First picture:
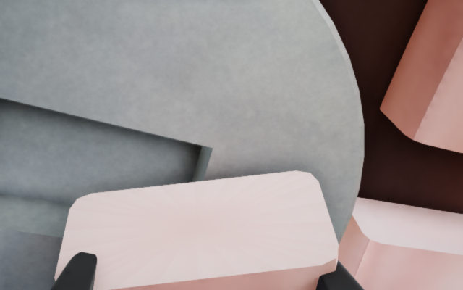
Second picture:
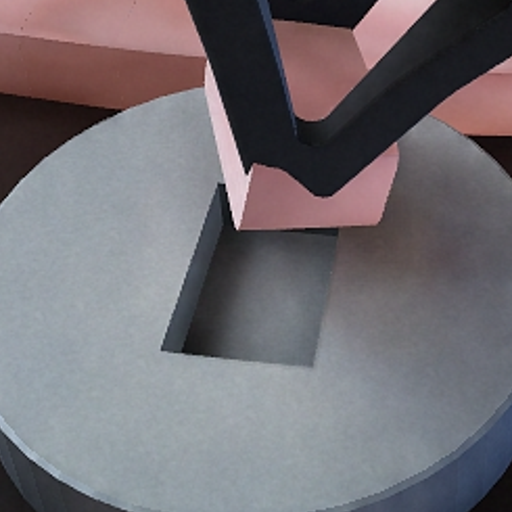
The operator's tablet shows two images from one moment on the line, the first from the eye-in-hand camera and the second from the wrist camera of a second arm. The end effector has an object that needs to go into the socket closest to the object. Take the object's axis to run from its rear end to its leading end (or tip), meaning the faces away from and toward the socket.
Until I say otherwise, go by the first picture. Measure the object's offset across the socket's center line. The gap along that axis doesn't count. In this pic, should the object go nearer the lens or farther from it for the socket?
Nearer
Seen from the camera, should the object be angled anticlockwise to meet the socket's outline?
No
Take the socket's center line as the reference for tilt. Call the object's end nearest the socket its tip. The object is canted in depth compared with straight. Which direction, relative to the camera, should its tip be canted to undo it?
Away from the camera
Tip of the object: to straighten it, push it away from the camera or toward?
Away
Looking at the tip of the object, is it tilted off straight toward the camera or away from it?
Toward
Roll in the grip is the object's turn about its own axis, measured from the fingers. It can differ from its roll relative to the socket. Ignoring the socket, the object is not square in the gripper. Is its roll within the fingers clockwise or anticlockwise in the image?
Anticlockwise
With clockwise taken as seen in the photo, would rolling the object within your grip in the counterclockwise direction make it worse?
Yes
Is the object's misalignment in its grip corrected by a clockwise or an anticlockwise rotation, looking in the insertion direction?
Clockwise
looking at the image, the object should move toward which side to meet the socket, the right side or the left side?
the left side
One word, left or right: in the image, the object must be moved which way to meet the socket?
left
